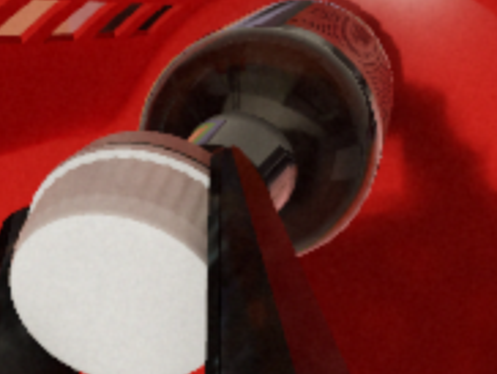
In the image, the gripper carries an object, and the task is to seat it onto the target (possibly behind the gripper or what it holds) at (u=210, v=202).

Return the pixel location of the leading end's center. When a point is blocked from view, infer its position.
(152, 217)
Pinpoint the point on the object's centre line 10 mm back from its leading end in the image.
(129, 273)
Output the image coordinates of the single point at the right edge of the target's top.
(272, 206)
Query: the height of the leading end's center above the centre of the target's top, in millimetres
13.8
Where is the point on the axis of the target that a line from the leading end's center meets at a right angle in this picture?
(180, 240)
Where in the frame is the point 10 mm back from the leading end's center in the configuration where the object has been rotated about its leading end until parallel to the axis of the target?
(122, 248)
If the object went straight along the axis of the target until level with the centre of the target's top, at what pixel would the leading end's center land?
(186, 182)
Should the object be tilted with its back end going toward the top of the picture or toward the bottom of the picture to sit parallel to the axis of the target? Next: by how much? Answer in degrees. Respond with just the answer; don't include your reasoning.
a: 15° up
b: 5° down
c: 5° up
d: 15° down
a
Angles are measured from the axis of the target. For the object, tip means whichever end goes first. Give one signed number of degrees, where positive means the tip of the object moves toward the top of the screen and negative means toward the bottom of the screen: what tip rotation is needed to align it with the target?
-15
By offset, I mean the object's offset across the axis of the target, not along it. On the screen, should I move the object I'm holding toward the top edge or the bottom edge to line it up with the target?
bottom
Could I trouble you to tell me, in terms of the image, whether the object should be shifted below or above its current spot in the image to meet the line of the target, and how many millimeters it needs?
Below, 2.3 mm
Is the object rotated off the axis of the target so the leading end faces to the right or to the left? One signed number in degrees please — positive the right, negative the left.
-3
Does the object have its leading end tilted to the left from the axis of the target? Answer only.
yes
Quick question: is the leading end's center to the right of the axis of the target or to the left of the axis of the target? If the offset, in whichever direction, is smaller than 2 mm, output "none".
left
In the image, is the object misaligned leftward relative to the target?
Yes
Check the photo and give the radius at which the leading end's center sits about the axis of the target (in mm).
3.7
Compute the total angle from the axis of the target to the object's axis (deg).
16
